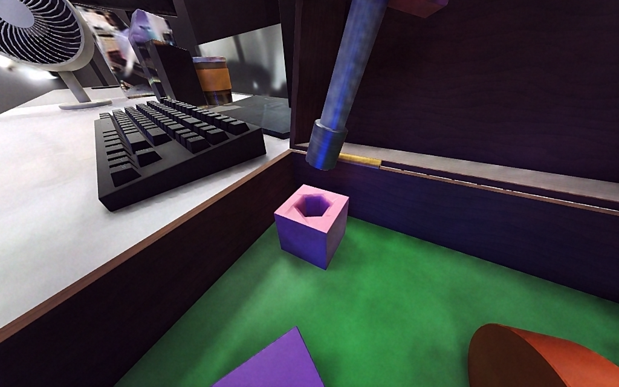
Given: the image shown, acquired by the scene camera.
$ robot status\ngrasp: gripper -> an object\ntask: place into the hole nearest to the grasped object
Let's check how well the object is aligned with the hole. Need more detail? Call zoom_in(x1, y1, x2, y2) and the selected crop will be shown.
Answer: zoom_in(140, 10, 440, 310)
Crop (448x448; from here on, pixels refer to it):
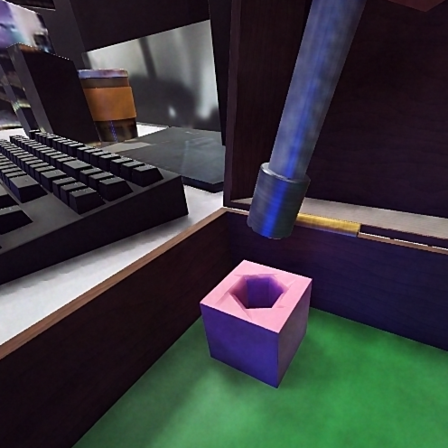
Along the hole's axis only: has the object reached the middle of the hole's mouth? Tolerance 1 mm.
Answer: No
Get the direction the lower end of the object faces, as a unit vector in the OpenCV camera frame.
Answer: [-0.23, 0.77, 0.59]
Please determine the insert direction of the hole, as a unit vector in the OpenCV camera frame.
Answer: [0.04, 0.81, 0.59]
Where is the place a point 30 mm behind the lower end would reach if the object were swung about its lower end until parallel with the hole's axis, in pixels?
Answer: x=268, y=79
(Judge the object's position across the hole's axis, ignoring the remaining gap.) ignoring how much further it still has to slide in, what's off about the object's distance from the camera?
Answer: it's too close
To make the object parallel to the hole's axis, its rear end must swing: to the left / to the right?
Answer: Left
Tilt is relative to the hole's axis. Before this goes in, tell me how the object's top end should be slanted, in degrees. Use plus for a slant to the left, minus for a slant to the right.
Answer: +16°
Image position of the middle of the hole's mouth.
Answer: x=258, y=290
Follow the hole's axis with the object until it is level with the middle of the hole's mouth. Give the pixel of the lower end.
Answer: x=269, y=296
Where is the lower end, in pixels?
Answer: x=268, y=227
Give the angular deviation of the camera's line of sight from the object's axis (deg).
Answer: 64°
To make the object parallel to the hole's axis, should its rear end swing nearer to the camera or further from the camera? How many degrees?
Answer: Further, 1°
